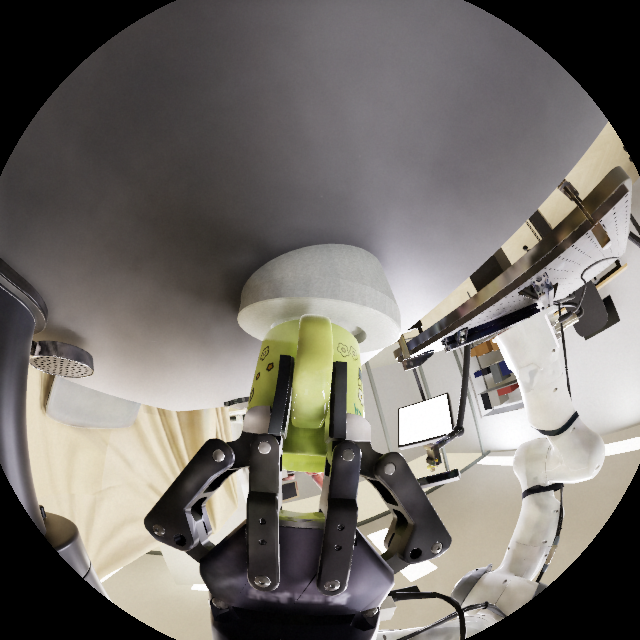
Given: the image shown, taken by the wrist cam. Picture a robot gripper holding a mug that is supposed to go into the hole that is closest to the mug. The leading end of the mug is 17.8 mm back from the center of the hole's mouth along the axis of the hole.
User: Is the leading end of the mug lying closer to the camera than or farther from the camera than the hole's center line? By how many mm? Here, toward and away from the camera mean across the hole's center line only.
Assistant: Unclear from this view: probably between 14 mm closer and 2 mm closer. I'd look again from closer, or from another side.
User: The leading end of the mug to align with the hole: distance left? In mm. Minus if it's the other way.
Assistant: -6
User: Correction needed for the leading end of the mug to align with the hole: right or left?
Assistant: right
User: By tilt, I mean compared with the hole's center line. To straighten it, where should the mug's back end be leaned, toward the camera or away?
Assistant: It should be leaned away from the camera.
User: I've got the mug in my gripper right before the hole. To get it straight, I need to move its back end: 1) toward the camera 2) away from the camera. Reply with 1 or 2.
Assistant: 2
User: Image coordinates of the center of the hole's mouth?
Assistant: (318, 335)
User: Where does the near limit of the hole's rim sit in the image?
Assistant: (320, 316)
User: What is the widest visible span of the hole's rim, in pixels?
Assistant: 96 px
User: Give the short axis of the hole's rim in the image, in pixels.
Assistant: 30 px
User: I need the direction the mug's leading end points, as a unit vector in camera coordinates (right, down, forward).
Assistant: [0.04, -0.74, 0.68]
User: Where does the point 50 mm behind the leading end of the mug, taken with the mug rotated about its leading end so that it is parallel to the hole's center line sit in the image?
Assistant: (304, 409)
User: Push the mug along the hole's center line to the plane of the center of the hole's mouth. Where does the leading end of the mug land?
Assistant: (312, 331)
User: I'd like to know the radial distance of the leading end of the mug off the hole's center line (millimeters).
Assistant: 10 mm
